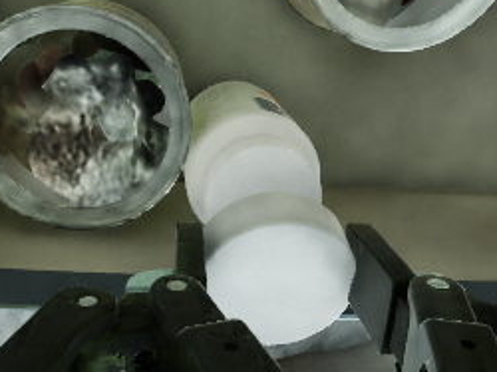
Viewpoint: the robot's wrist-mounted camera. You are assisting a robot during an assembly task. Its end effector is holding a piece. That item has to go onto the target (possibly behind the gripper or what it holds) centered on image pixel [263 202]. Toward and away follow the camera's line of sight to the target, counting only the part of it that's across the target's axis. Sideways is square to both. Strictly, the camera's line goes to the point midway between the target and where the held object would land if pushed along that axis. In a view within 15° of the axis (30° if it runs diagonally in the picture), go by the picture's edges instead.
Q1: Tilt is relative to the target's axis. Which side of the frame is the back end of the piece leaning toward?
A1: Left
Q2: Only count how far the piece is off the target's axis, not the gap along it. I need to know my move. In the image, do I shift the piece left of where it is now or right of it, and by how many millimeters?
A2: Right of it, 5.2 mm
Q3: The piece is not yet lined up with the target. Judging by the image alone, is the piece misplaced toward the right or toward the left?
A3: Toward the left
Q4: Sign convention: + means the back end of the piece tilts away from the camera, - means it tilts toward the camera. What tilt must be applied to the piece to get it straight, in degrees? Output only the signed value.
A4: -10
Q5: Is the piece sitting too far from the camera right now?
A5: Yes
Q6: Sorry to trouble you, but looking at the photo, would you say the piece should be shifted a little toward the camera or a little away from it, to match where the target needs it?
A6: toward
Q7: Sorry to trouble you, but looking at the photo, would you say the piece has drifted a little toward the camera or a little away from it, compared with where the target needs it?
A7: away
